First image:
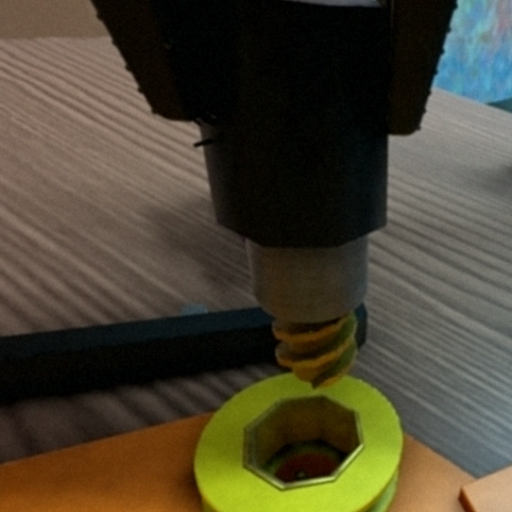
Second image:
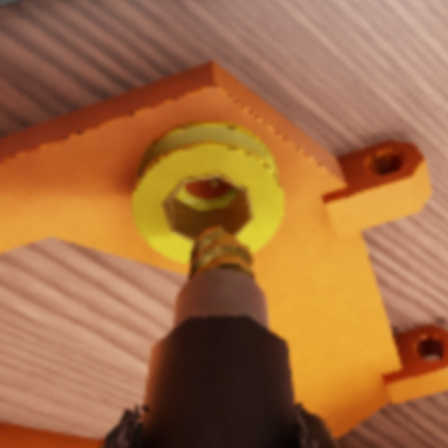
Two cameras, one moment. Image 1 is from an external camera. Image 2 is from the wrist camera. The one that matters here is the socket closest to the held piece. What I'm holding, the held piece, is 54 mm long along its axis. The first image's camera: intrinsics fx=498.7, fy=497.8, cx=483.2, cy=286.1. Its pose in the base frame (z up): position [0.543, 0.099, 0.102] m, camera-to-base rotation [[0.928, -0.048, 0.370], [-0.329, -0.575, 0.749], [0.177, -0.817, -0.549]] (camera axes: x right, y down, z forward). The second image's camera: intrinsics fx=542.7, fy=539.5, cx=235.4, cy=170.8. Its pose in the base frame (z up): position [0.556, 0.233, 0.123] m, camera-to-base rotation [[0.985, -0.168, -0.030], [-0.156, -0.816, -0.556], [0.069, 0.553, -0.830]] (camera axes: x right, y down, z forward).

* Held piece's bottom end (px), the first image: (318, 367)
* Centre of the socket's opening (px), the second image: (208, 211)
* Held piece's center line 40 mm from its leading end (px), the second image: (220, 435)
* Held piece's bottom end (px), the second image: (221, 247)
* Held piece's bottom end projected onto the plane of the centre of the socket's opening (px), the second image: (218, 203)

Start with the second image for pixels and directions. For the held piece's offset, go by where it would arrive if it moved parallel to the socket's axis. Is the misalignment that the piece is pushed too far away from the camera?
No

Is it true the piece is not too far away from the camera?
Yes
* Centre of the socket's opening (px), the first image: (304, 436)
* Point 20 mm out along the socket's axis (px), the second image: (211, 275)
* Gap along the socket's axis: 14.5 mm
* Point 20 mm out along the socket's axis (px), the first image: (302, 351)
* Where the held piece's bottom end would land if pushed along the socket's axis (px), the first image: (318, 425)
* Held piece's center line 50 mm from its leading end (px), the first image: (294, 28)

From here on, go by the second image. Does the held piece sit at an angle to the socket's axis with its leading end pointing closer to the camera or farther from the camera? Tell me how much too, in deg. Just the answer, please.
Farther, 2°
